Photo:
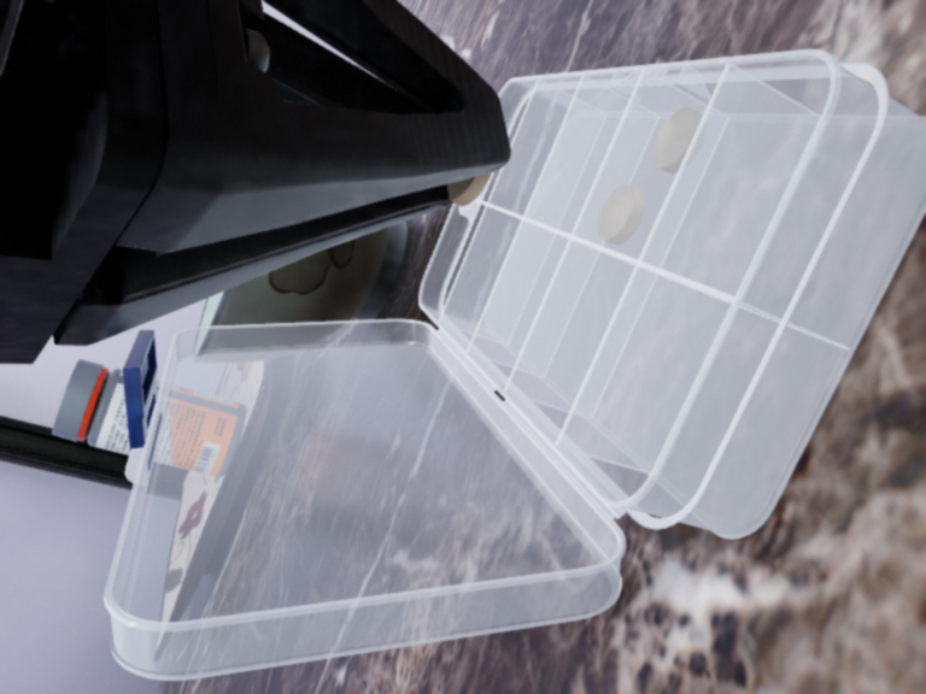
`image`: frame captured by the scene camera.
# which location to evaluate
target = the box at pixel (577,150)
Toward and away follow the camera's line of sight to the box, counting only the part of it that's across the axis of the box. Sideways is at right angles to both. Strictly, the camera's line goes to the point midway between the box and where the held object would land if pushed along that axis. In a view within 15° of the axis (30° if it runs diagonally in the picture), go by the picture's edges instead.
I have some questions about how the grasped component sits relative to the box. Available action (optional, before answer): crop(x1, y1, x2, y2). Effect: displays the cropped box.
crop(370, 30, 790, 450)
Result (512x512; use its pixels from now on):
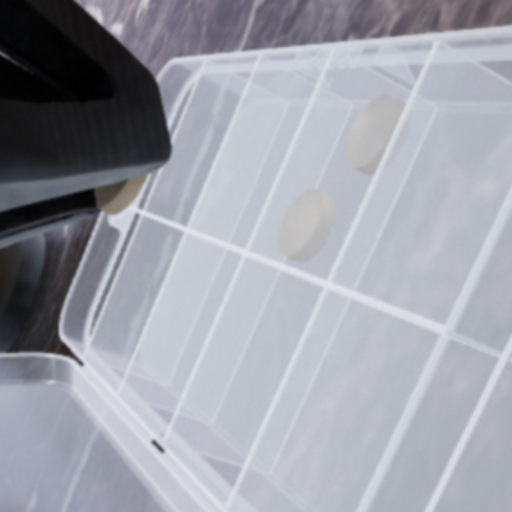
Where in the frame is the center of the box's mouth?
(253, 146)
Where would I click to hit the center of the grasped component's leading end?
(134, 185)
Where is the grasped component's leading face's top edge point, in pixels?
(153, 153)
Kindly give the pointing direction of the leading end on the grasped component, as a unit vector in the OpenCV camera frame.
[0.79, 0.37, 0.49]
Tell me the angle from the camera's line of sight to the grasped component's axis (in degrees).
65.3 degrees
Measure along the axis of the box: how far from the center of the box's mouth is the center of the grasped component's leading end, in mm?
12.2 mm
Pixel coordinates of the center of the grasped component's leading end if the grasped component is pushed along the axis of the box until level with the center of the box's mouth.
(199, 213)
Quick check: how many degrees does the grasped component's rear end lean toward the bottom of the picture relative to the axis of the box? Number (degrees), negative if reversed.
-7.2
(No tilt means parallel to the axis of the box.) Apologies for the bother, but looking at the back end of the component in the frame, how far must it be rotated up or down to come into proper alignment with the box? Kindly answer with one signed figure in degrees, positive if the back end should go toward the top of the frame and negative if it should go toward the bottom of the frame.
-7.2°
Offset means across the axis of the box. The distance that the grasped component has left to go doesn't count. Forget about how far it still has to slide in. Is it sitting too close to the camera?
No
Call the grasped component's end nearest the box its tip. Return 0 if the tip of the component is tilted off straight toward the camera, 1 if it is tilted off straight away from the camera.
1
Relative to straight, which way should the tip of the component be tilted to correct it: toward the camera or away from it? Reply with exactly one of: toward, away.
toward
